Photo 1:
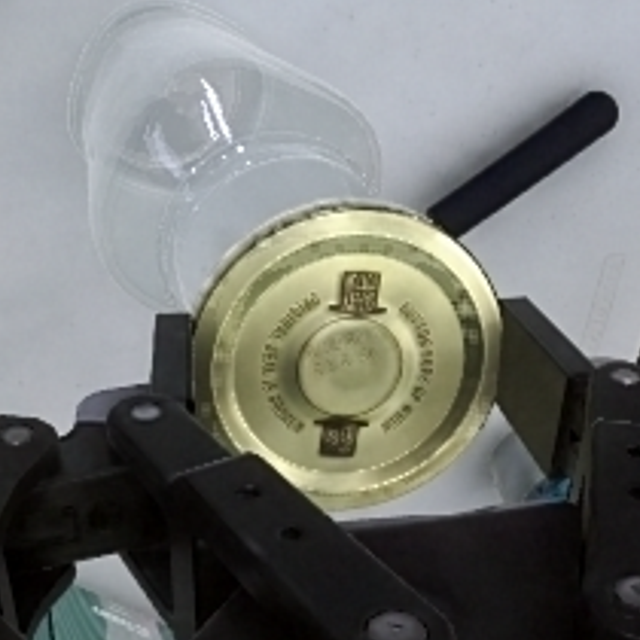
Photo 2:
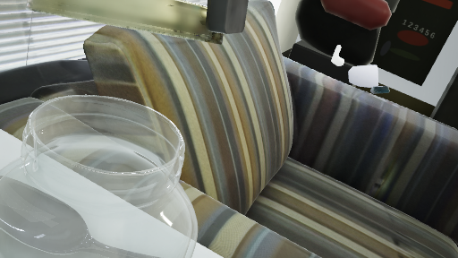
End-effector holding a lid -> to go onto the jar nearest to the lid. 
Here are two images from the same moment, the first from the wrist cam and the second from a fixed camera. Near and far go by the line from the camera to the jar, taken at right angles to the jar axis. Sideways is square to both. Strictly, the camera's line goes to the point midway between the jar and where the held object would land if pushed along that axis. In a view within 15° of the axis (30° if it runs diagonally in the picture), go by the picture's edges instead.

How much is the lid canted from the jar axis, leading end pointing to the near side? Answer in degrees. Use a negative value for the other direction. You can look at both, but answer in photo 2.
16.8
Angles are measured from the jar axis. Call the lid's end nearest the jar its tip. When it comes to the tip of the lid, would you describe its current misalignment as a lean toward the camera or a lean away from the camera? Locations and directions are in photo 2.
Toward
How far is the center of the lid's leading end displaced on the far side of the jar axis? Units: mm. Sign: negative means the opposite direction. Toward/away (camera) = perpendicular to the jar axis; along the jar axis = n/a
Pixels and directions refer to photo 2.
0.6
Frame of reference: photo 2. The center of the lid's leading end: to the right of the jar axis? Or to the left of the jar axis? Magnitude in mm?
left, 0.8 mm
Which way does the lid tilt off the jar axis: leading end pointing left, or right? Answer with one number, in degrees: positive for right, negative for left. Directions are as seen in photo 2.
3.6
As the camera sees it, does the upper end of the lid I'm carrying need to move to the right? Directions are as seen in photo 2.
Yes
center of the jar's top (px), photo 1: (286, 265)
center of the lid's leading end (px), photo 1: (342, 351)
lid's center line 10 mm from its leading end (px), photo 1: (351, 369)
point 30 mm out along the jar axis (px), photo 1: (328, 325)
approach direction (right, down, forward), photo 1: [-0.22, -0.35, 0.91]
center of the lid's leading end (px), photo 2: (128, 28)
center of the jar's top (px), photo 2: (111, 129)
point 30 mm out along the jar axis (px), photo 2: (125, 57)
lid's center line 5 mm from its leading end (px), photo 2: (130, 13)
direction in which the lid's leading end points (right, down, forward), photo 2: [-0.17, 0.97, 0.18]
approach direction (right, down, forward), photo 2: [-0.28, 0.85, 0.44]
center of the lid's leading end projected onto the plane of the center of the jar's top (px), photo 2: (109, 128)
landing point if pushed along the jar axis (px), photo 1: (282, 265)
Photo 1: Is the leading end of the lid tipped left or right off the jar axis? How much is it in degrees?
right, 2.6°
